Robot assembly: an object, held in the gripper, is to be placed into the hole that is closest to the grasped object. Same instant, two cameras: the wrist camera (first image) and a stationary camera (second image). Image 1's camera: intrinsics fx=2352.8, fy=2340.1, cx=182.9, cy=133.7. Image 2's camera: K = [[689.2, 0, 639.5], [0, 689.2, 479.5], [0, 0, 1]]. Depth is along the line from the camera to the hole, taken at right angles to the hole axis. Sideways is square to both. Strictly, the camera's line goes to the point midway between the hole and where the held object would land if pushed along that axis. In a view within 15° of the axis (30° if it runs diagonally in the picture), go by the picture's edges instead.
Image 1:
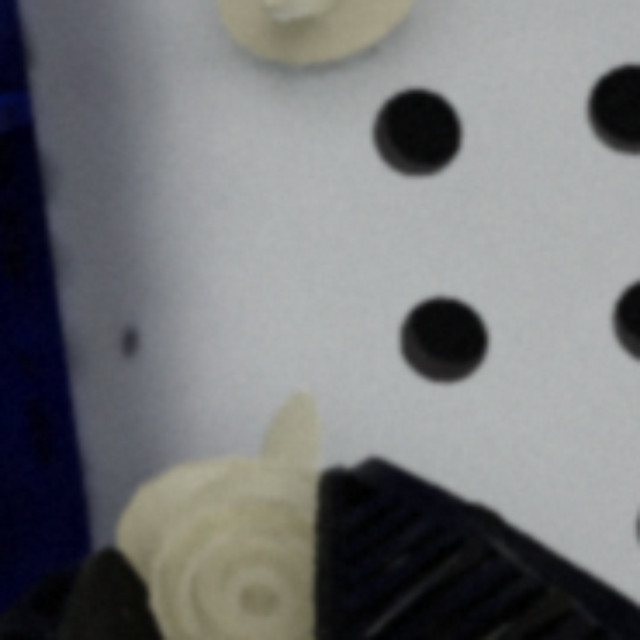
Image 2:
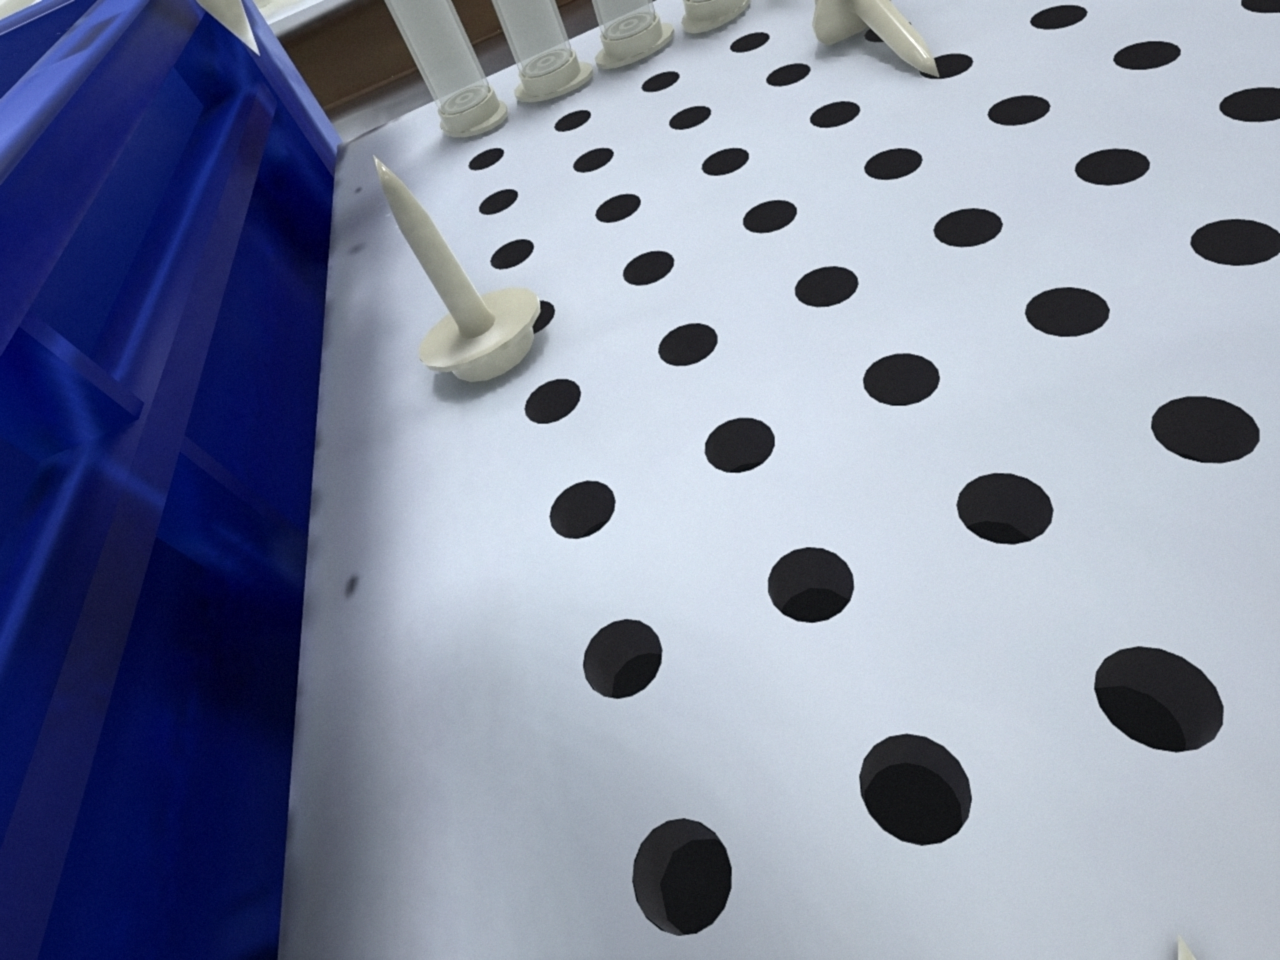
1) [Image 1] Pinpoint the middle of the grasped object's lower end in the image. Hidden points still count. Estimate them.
[306, 383]
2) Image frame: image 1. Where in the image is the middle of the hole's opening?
[443, 340]
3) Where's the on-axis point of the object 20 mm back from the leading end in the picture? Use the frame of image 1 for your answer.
[283, 485]
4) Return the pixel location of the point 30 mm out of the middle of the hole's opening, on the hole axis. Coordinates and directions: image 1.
[413, 397]
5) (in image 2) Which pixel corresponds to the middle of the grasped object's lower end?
[260, 56]
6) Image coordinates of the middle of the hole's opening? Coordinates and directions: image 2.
[582, 508]
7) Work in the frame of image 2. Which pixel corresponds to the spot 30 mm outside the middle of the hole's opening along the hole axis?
[489, 361]
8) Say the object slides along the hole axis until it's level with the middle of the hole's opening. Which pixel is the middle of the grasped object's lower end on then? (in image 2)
[541, 477]
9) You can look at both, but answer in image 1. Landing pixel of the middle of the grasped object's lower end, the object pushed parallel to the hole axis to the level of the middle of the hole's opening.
[392, 268]
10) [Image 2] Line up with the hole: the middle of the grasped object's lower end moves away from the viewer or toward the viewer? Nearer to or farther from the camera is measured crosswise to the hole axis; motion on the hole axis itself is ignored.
Toward
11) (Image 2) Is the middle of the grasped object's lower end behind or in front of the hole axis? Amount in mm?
9.9 mm behind
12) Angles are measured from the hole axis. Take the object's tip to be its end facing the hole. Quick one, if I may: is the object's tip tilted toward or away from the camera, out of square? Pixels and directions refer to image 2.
Away
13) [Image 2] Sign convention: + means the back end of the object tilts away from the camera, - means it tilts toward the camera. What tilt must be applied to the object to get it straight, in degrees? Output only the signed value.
+13
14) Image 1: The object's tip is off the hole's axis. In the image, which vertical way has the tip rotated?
Up
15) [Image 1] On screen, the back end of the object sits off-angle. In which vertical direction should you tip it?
Up
